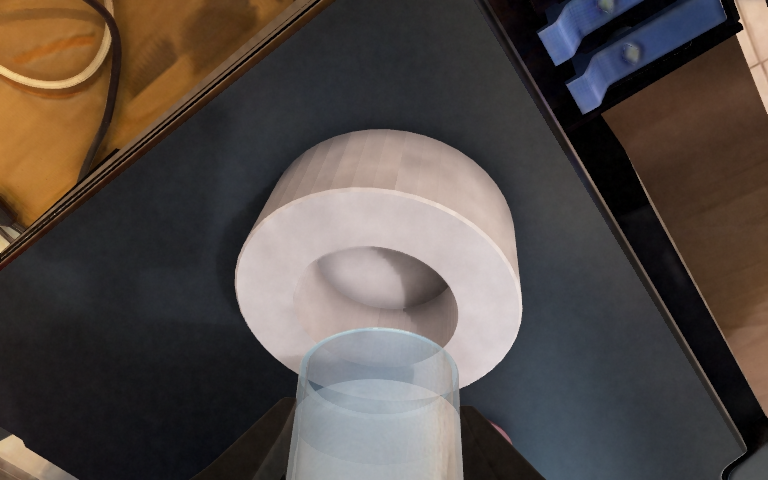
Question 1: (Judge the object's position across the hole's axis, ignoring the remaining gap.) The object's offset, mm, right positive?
3.6 mm
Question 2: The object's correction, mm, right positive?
-3.6 mm
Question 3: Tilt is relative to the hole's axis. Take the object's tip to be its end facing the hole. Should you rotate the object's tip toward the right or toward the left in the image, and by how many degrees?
Toward the right, 6.4°
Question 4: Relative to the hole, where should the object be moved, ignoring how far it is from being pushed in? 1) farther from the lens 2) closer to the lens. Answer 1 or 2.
2
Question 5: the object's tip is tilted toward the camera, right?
yes
